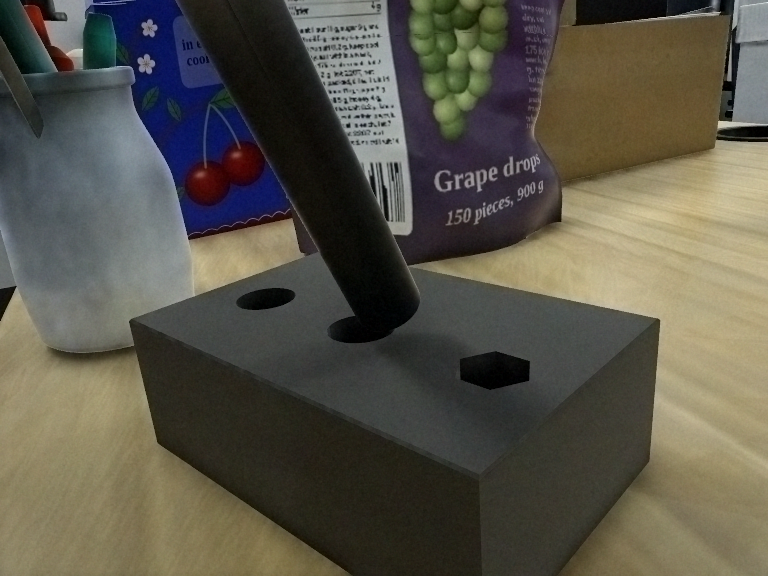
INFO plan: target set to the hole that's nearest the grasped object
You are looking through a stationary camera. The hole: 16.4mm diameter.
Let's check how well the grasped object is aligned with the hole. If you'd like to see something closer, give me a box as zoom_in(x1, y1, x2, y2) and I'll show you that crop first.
zoom_in(160, 0, 540, 380)
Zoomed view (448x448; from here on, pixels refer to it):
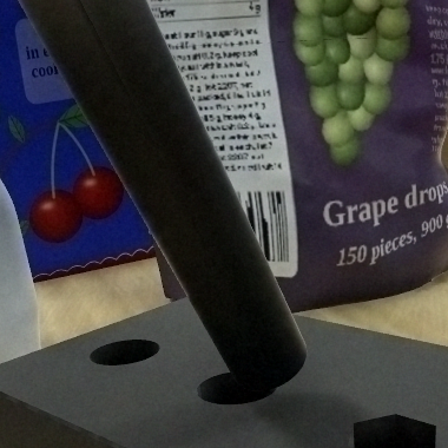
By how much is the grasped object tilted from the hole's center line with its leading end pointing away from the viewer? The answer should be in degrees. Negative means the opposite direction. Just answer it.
20
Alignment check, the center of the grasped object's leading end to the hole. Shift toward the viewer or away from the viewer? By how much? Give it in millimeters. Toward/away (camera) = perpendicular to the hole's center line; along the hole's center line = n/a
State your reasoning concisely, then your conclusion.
Leading end at [270, 362], hole at [237, 387]
Gap along the axis ≈ 7.4 mm
Pushed straight in, it lands at [273, 398]
Its miss has a component of 15.0 px toward the viewer
Scale that way ≈ 2.09 px/mm
Offset = 15.0 / 2.09 = 7.2 mm
So: away, 7.2 mm
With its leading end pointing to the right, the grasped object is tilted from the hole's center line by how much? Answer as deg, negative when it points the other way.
18
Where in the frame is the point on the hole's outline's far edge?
[236, 371]
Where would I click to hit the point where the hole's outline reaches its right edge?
[278, 383]
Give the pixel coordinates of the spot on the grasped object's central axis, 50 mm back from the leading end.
[152, 133]
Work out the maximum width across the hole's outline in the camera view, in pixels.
82 px
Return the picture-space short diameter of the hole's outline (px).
33 px
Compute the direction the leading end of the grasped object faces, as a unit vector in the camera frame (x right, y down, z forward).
[0.35, 0.69, 0.63]
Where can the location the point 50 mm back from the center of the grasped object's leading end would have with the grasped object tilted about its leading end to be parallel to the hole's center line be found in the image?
[248, 83]
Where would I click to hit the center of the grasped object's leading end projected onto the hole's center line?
[233, 352]
